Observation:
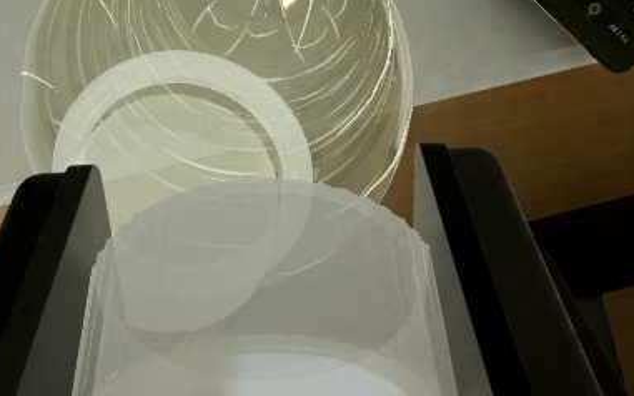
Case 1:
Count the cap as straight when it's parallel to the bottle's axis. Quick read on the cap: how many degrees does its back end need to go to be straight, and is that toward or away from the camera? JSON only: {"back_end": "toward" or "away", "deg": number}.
{"back_end": "toward", "deg": 21}
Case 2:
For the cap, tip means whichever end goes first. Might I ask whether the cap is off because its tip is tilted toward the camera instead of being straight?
Yes
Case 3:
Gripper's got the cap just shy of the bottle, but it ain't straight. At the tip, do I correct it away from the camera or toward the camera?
Away
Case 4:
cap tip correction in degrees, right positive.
10
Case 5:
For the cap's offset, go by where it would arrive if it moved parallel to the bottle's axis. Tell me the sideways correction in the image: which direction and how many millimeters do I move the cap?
Left, 11.2 mm
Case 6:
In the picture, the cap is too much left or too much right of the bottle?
Too much right
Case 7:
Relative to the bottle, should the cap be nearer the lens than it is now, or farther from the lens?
Farther
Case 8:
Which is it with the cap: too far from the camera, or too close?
Too close to the camera, 5.9 mm.
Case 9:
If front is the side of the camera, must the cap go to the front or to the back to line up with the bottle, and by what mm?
To the back, 5.9 mm.
